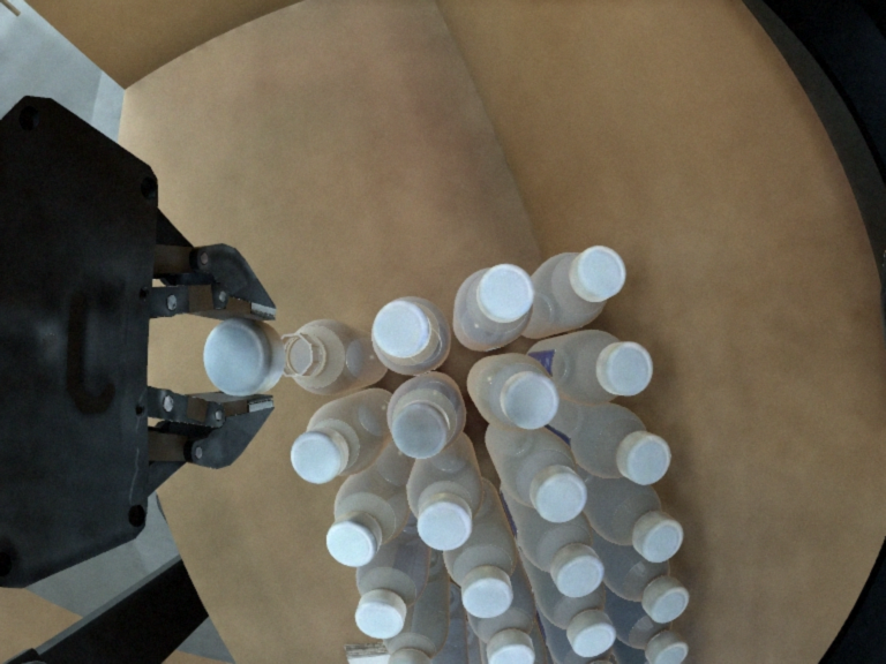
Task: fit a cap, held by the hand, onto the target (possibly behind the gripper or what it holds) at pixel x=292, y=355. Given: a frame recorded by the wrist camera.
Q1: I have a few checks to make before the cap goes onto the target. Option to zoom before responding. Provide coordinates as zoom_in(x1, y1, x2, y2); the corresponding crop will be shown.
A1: zoom_in(190, 260, 390, 460)
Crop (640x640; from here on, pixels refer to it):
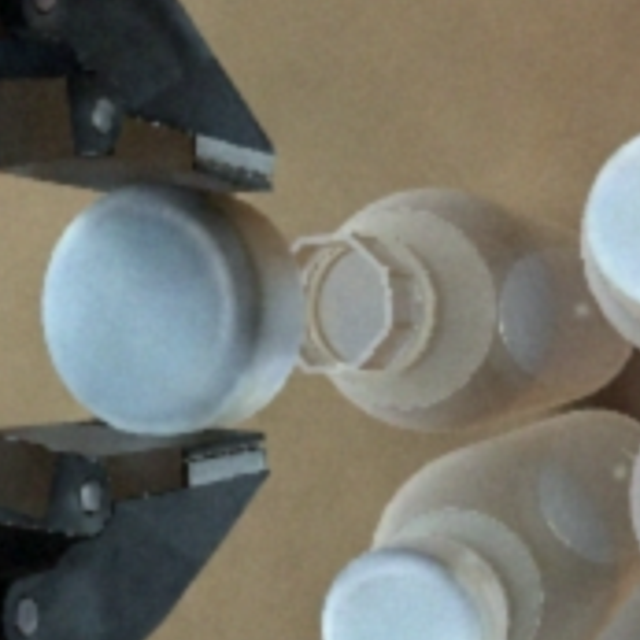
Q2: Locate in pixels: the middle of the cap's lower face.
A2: [199, 309]
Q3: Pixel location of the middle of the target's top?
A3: [327, 303]
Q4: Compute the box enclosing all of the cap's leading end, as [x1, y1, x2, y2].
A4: [99, 190, 307, 428]
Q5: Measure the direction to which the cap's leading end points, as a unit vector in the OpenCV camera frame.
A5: [-0.04, 0.07, 1.00]
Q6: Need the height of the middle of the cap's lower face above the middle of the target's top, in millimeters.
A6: 61.8 mm
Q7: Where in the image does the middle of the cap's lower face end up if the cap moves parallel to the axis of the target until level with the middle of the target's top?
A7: [358, 314]
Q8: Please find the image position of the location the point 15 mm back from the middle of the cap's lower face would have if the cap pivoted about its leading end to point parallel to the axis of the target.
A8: [145, 307]
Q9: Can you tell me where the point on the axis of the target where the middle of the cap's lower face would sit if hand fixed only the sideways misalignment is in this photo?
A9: [161, 294]
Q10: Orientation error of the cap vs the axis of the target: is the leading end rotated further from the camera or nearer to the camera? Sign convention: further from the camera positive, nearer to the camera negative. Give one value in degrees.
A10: 3.2
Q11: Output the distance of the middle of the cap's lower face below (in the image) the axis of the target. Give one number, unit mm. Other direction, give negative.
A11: 1.9
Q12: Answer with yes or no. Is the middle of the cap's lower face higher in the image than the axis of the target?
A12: No
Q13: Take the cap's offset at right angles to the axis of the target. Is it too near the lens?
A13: Yes
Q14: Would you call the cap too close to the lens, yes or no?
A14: Yes
